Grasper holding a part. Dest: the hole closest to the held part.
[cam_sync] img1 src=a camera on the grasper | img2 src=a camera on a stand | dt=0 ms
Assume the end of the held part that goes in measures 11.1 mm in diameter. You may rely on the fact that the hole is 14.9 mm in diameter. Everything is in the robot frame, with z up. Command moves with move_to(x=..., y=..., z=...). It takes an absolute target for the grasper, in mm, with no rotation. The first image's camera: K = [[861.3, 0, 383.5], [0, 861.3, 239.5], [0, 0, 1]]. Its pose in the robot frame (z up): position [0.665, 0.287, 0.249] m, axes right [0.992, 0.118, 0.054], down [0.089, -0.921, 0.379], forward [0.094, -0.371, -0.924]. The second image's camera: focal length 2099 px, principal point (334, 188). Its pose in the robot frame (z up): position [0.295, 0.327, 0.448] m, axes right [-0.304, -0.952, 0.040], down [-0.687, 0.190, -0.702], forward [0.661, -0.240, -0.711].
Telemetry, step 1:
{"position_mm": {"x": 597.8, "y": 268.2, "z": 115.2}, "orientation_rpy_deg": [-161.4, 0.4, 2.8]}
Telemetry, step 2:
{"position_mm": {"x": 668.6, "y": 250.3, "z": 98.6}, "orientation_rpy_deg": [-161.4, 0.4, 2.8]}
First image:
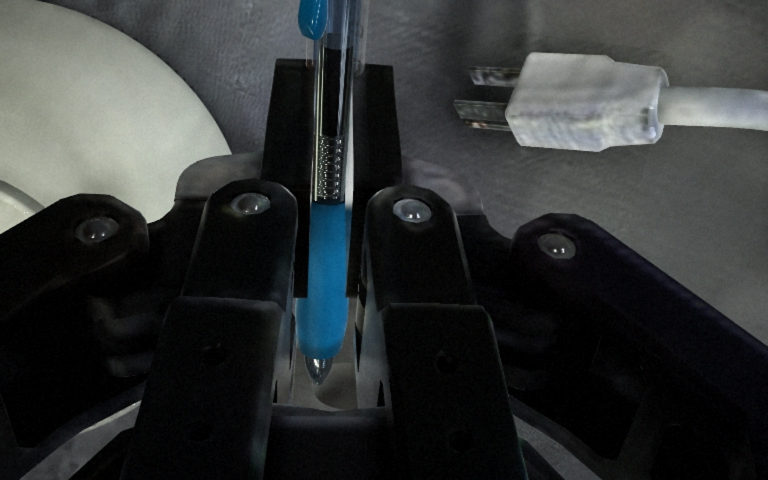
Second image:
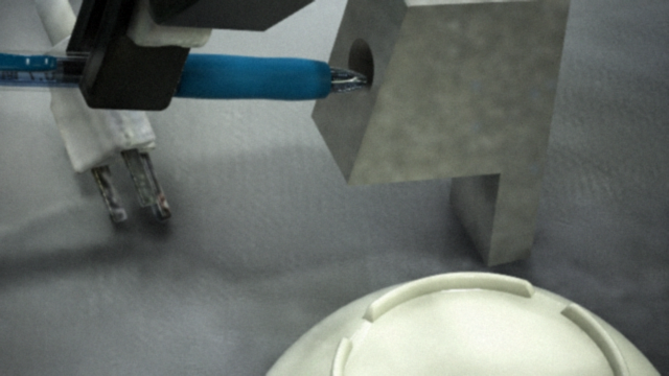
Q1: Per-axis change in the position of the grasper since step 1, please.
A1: {"x": 70.8, "y": -17.9, "z": -16.6}

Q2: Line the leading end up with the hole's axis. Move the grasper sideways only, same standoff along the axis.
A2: move_to(x=674.6, y=250.7, z=98.5)
